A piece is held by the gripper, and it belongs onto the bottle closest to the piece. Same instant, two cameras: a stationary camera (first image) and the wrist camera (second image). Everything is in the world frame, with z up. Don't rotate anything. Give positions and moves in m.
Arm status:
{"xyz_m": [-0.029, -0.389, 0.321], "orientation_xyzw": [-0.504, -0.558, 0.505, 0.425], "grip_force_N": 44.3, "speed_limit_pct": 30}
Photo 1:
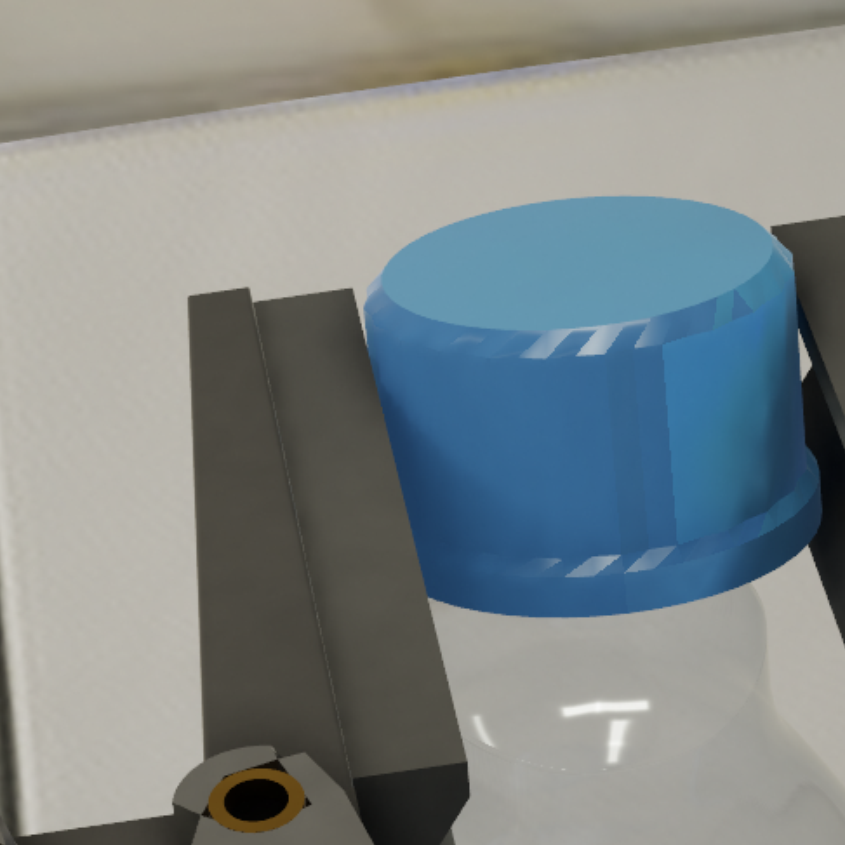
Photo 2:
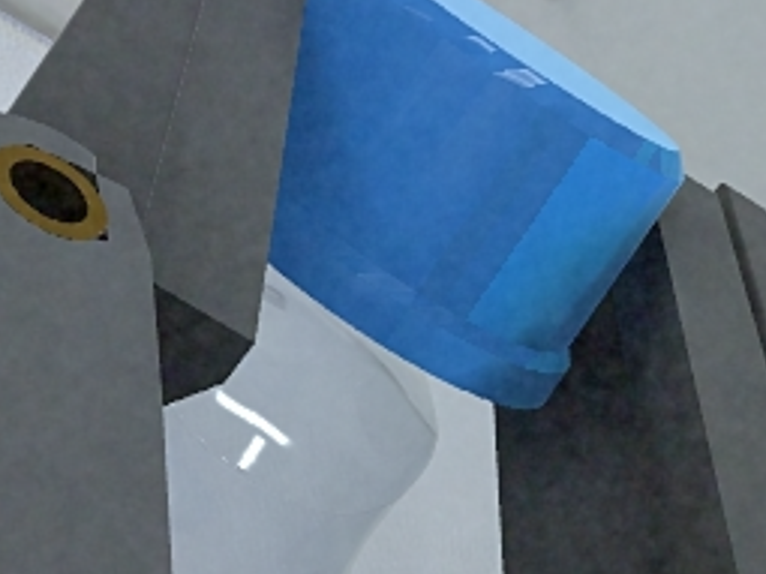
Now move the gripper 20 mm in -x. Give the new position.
[-0.049, -0.389, 0.321]
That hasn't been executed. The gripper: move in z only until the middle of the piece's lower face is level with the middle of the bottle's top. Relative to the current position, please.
[0.000, 0.000, -0.007]
